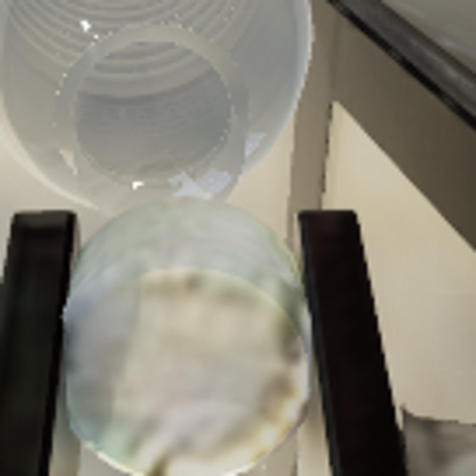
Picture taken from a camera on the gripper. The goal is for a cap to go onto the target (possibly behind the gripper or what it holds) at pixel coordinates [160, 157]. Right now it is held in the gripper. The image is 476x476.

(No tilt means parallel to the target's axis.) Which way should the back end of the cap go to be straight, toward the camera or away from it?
Away from the camera, by 7°.

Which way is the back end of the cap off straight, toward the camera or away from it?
Toward the camera, by 7°.

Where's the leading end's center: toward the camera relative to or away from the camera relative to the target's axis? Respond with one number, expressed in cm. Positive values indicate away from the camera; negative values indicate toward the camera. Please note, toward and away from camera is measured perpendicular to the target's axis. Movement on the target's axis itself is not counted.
0.2

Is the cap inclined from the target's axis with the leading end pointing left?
no

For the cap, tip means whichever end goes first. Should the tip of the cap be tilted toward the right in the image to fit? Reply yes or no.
no

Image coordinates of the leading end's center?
(184, 308)

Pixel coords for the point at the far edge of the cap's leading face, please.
(202, 412)

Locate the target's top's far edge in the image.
(173, 230)

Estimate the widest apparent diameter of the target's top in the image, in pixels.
172 px

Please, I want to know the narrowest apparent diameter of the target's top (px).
152 px

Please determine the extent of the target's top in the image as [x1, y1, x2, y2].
[73, 77, 244, 231]

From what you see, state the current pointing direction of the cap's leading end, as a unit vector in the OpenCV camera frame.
[-0.01, -0.30, 0.95]

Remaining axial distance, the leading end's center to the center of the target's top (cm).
3.4 cm

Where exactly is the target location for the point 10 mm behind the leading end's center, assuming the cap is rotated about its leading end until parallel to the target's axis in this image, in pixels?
(194, 364)

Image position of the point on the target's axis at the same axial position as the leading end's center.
(184, 293)

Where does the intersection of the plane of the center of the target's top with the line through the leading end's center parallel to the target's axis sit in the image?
(160, 169)
